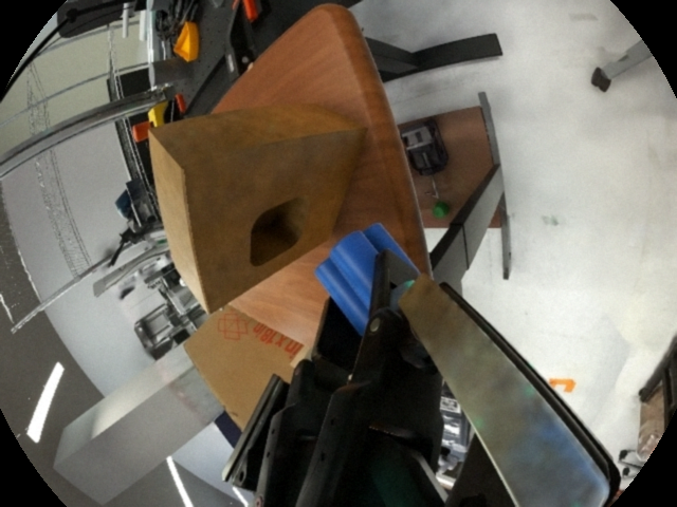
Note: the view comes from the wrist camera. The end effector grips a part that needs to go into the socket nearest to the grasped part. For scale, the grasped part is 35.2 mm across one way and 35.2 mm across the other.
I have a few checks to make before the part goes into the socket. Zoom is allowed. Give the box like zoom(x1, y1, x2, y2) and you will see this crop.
zoom(220, 130, 420, 330)
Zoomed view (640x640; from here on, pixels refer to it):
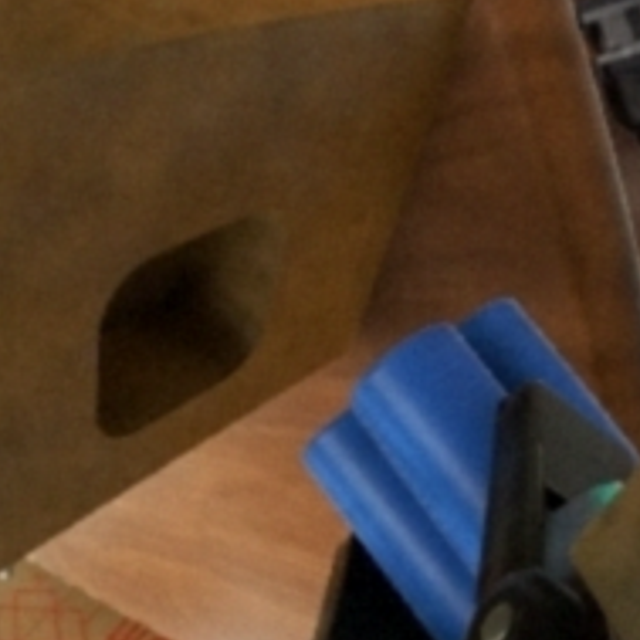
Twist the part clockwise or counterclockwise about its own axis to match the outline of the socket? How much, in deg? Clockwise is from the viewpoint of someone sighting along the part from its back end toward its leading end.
Counterclockwise, 5 degrees
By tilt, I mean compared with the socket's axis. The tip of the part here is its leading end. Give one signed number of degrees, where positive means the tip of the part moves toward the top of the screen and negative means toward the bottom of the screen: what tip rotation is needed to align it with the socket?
-13
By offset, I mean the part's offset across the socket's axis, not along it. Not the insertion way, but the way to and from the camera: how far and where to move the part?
4 mm closer to the camera
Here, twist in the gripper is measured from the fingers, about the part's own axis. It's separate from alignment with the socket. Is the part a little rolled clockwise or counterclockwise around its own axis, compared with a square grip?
Counterclockwise
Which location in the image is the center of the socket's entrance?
[193, 327]
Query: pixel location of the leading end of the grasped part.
[407, 378]
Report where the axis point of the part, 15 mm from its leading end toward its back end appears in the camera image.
[465, 453]
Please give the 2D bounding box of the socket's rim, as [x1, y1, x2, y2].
[95, 195, 299, 456]
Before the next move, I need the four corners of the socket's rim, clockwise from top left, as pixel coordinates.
[101, 277], [299, 195], [257, 361], [95, 456]
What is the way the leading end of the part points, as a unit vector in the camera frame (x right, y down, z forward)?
[-0.59, -0.78, 0.22]
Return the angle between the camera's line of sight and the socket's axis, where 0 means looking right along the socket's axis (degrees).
60 degrees
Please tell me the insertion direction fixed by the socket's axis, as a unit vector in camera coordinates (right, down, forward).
[-0.74, -0.61, 0.30]
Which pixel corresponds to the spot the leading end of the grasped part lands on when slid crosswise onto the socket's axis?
[336, 452]
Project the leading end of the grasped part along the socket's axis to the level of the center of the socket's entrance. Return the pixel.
[262, 262]
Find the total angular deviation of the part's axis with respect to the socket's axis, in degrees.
14 degrees
